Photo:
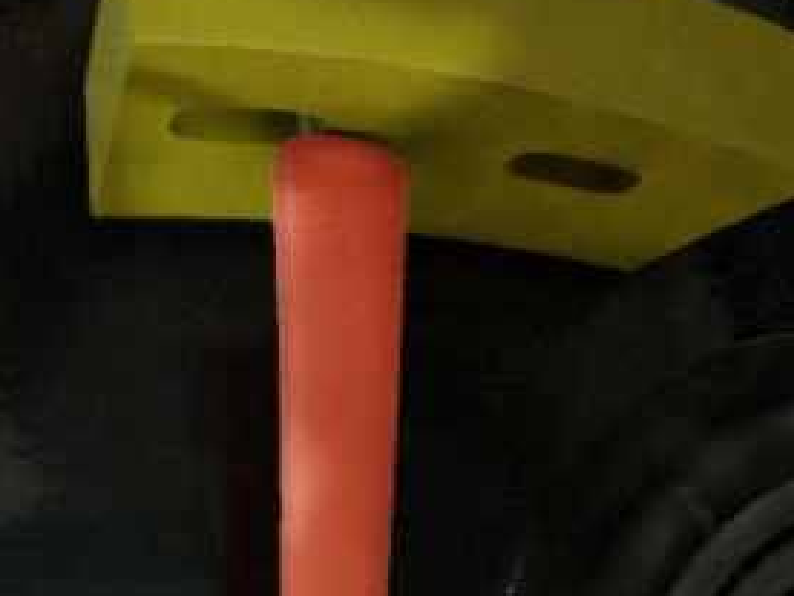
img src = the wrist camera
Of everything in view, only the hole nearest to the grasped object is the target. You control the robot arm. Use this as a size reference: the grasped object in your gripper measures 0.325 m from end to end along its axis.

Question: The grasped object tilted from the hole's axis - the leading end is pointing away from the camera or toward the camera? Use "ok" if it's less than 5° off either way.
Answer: ok
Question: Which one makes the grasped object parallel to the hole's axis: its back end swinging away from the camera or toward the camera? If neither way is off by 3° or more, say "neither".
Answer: neither
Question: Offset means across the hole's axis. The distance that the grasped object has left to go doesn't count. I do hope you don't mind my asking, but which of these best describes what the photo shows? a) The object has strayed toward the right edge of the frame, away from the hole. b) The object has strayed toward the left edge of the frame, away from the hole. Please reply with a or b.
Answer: a
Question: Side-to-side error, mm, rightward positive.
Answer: 13.5 mm
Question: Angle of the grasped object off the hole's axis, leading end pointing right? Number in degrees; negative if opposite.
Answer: +4
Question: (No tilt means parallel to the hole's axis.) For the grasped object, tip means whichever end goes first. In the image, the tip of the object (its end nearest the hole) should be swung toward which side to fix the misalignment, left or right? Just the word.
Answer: left
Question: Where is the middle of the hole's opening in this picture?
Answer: (247, 126)
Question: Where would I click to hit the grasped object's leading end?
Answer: (340, 143)
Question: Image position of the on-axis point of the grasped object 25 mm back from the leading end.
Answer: (340, 283)
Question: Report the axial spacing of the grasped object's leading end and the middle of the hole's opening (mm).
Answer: 3.8
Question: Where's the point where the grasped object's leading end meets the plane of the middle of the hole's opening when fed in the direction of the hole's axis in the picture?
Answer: (338, 123)
